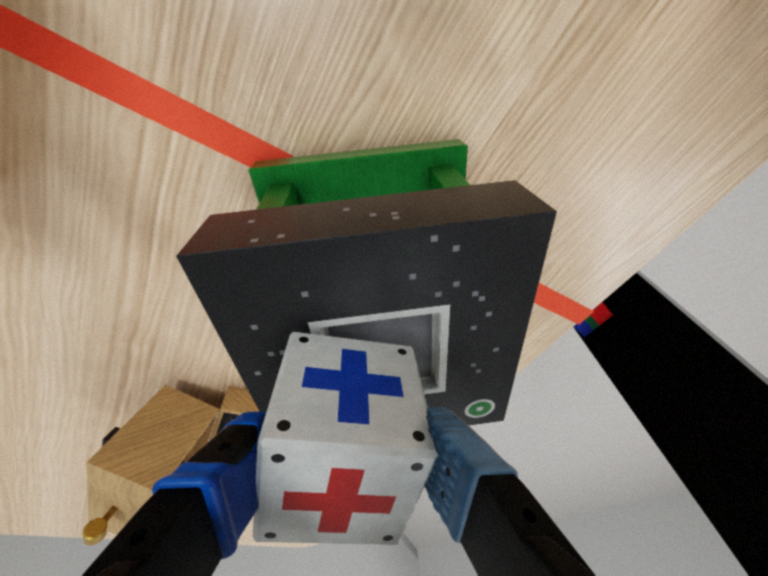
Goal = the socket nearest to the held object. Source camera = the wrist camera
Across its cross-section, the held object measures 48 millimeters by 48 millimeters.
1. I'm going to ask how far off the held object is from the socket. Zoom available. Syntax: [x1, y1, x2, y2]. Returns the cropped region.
[200, 256, 520, 576]
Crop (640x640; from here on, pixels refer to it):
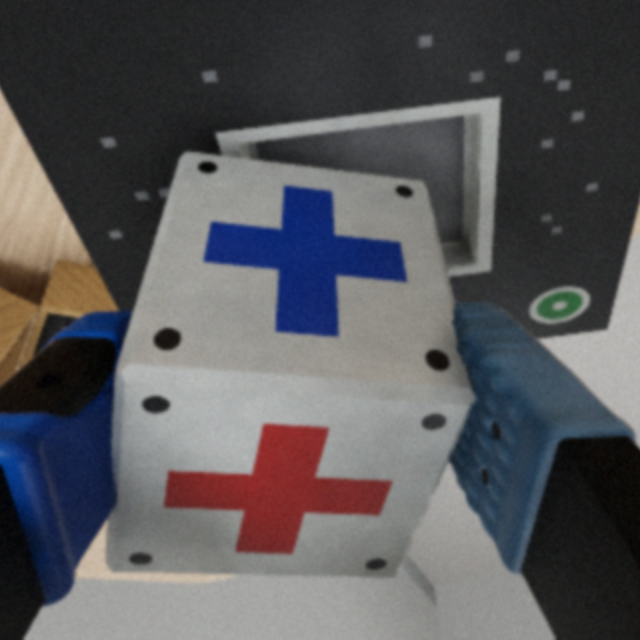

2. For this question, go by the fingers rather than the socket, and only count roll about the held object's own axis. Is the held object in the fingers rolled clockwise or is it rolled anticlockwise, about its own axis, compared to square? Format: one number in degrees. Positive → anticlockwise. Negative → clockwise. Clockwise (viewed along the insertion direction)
-9

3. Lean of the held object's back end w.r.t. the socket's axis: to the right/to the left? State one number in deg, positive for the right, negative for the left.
-1

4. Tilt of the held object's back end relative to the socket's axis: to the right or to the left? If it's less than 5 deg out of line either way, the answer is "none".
none

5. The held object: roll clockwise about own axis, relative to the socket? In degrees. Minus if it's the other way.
17

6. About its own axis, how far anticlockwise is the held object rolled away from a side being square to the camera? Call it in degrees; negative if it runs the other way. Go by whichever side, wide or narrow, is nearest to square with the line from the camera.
-7

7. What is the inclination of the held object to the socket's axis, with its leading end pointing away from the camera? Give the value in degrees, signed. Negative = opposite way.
8

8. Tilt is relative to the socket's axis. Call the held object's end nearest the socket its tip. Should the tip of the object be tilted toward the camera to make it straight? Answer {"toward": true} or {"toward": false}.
{"toward": true}

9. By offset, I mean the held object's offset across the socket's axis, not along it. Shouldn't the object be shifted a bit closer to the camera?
No

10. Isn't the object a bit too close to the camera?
Yes

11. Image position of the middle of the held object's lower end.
[289, 253]

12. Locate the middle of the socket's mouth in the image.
[370, 210]

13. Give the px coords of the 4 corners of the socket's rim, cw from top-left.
[239, 144], [480, 114], [475, 263], [278, 289]

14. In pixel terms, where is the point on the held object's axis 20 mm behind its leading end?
[285, 332]

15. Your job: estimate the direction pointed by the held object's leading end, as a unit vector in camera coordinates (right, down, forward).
[-0.08, -0.47, 0.88]

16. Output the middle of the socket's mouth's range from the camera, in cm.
15.1 cm

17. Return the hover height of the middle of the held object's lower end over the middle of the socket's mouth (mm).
11.5

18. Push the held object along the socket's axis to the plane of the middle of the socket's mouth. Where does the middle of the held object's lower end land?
[289, 211]

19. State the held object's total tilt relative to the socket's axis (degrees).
8
